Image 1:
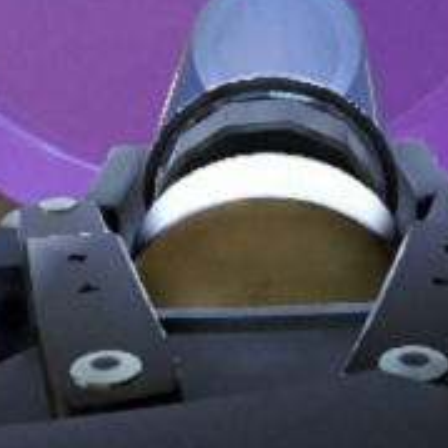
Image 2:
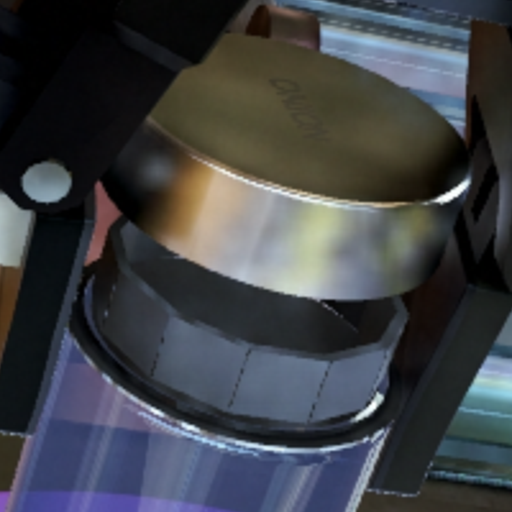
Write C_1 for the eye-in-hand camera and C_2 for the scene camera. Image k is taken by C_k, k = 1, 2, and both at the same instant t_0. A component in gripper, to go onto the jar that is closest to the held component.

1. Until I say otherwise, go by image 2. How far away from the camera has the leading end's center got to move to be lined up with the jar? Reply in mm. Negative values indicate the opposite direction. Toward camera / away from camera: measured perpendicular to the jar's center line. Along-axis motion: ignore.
-5.3
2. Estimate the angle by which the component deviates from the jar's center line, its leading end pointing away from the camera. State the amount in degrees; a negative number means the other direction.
0
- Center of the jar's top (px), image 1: (269, 227)
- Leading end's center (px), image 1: (268, 279)
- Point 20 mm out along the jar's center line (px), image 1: (265, 297)
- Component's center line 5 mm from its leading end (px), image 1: (268, 296)
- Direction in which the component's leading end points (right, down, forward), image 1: [0.06, -0.33, 0.94]
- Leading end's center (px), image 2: (269, 202)
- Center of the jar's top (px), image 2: (259, 270)
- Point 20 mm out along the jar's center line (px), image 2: (309, 125)
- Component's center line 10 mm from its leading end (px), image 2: (293, 130)
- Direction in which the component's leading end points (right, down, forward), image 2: [-0.24, 0.83, 0.50]
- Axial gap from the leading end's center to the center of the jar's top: 6.5 mm
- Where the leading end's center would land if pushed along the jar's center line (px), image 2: (254, 247)
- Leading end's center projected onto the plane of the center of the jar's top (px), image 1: (269, 257)
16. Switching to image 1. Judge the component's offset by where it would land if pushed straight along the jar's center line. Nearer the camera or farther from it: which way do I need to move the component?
Nearer the camera.
